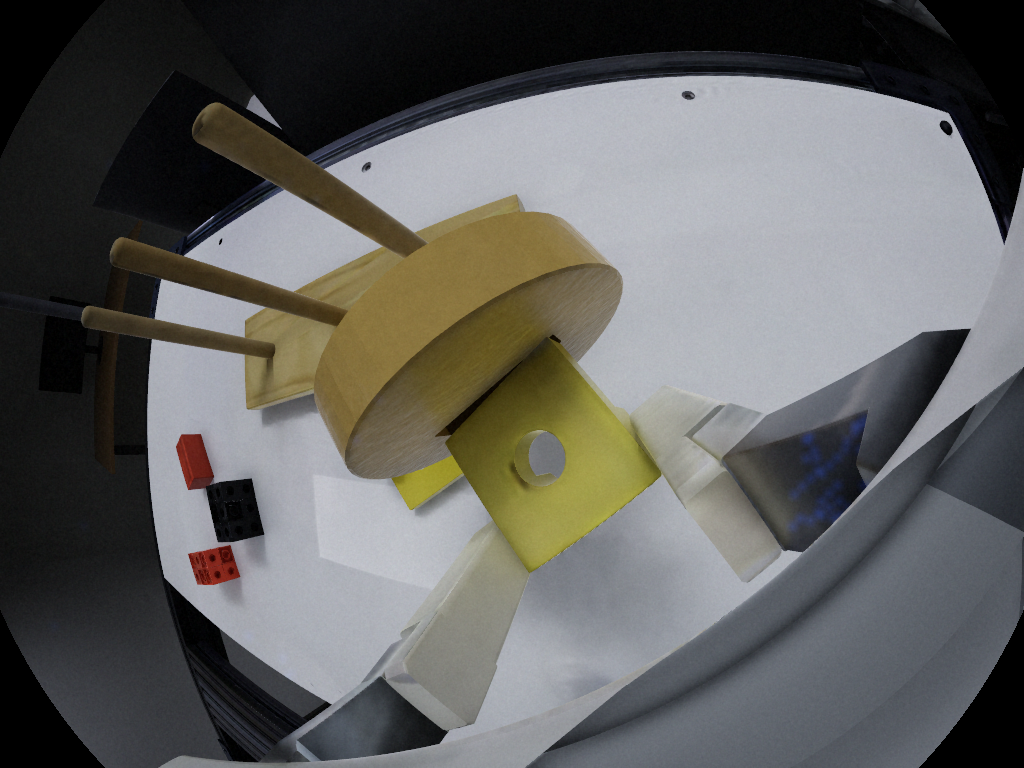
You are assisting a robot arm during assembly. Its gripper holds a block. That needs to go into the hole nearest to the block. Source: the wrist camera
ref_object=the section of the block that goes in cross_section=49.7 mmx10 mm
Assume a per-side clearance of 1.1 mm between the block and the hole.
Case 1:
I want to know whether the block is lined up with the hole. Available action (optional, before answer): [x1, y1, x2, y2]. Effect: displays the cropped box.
[340, 260, 640, 560]
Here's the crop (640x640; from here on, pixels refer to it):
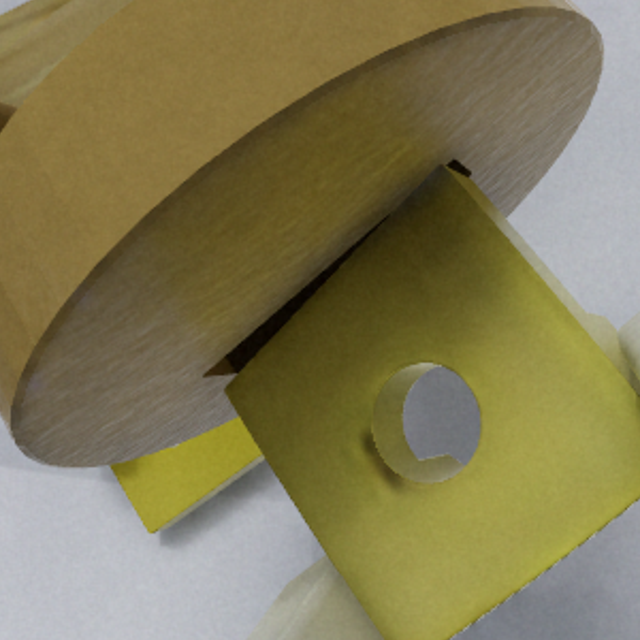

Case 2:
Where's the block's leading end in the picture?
(341, 287)

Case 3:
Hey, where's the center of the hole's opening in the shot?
(335, 276)

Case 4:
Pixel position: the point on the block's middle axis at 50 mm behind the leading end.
(544, 563)

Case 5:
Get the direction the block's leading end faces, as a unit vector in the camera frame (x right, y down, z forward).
[-0.55, -0.72, 0.42]

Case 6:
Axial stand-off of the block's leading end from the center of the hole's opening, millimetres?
2.8 mm

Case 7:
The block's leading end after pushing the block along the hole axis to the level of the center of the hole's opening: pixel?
(330, 273)

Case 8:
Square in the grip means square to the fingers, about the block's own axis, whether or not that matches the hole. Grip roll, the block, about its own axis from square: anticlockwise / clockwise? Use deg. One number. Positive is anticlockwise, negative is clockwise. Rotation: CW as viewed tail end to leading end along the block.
8

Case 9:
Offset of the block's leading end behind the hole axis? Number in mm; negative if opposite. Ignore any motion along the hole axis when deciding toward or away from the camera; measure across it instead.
-2.9

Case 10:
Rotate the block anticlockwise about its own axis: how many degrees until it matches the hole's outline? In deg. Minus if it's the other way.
-7

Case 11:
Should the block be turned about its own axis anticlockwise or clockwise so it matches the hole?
Clockwise

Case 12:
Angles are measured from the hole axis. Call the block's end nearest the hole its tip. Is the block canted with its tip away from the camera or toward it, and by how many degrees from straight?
Tip away from the camera, 10°

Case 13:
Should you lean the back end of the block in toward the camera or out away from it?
away
